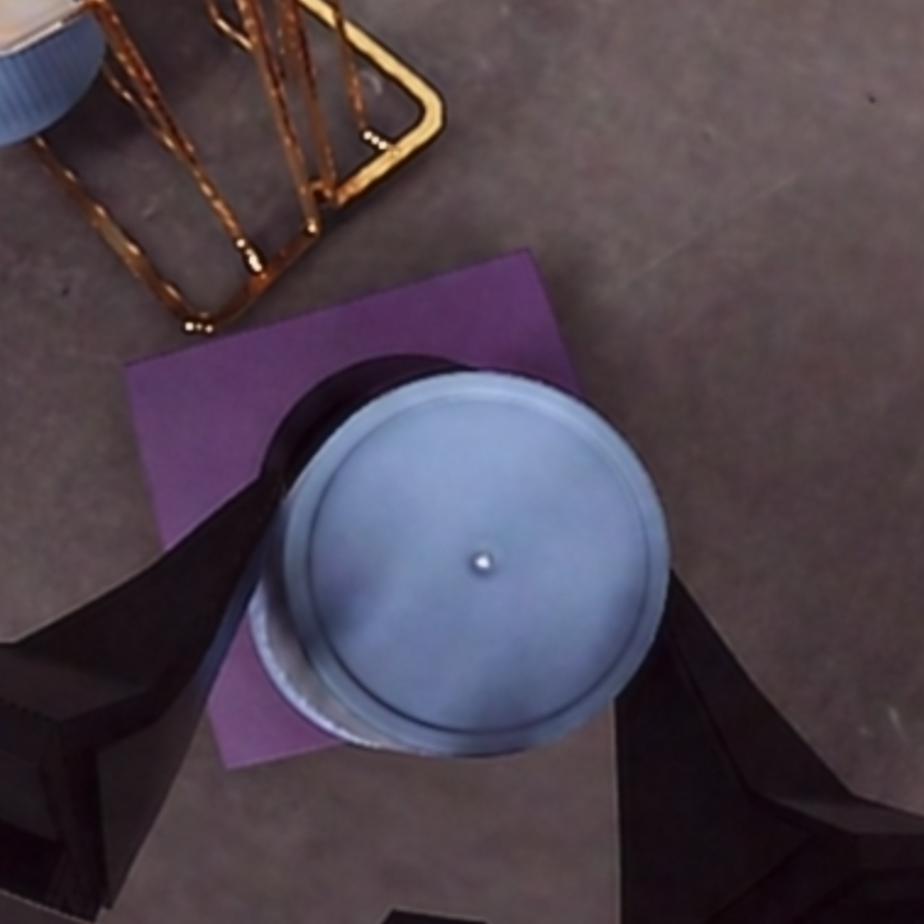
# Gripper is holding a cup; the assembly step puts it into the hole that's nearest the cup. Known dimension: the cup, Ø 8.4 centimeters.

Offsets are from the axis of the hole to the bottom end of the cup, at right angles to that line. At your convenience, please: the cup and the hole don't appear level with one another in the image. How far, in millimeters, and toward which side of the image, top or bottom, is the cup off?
Toward the bottom, 26.0 mm
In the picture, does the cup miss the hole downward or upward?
It misses downward in the picture.
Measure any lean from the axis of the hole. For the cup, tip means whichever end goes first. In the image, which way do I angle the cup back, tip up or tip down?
Tip up
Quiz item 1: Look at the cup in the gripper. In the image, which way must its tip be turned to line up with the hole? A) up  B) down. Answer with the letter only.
A
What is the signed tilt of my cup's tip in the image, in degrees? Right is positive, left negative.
-5°
